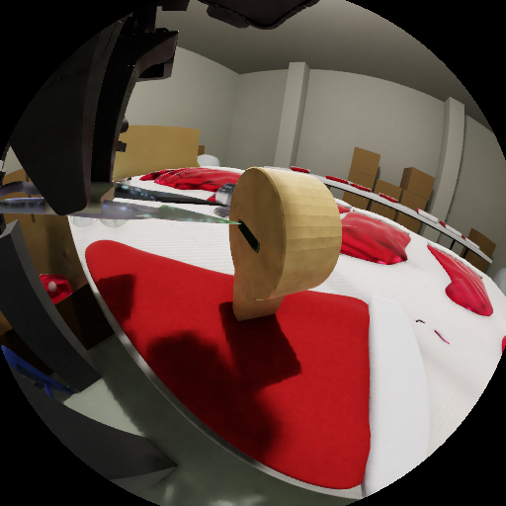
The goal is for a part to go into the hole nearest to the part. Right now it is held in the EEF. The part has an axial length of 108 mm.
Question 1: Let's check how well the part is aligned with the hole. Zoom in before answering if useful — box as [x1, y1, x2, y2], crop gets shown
[80, 70, 370, 360]
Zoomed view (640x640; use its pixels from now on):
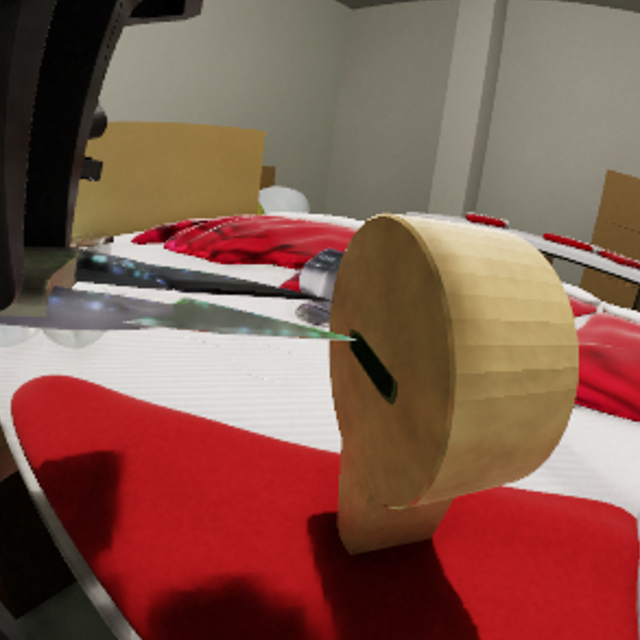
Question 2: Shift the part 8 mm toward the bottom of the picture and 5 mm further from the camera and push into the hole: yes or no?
No. Swing the part's tail end 9° toward the bottom of the picture and 8° further from the camera, pivoting on its leading end. Then make that move, and push it straight in.
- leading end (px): [348, 320]
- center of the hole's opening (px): [369, 362]
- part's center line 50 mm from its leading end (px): [52, 282]
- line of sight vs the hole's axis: 68°
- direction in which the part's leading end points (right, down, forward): [0.84, 0.06, 0.53]
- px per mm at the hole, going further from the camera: 2.0
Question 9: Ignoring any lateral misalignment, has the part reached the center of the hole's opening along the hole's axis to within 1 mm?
no
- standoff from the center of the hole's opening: 6 mm
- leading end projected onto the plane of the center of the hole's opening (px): [378, 320]
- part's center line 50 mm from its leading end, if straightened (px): [60, 340]
